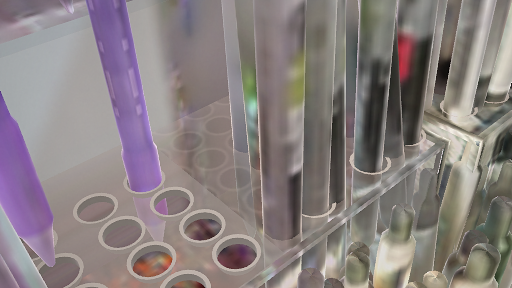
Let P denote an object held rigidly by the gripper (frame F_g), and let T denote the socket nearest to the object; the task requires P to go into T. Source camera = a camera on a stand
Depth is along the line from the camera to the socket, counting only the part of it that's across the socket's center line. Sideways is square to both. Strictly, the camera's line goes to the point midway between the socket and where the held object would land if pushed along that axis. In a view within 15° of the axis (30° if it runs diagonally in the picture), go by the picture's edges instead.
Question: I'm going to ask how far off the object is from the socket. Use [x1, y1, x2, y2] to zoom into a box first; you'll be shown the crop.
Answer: [0, 148, 140, 288]
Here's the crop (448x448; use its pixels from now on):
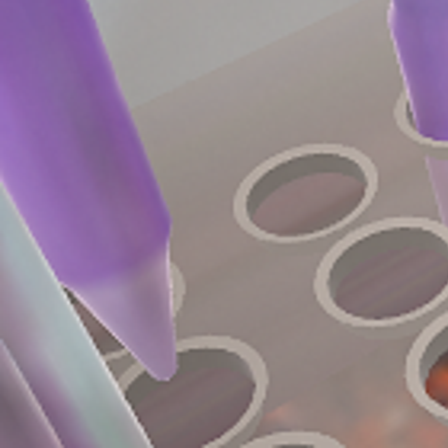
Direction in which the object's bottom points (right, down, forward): [0.11, 0.84, 0.53]
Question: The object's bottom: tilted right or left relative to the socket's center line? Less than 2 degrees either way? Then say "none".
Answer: none
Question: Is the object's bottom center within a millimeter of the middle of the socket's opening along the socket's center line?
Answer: Yes
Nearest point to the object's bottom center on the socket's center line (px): [183, 391]
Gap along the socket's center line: 1 mm
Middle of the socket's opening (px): [185, 397]
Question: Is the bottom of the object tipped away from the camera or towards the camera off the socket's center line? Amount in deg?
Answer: Towards, 6 degrees
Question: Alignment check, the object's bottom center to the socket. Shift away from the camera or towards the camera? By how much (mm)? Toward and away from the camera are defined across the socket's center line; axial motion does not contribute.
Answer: Towards, 2 mm
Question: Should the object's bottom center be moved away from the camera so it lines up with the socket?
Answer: No
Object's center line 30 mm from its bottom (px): [45, 99]
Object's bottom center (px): [169, 379]
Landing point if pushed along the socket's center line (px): [171, 385]
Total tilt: 7 degrees
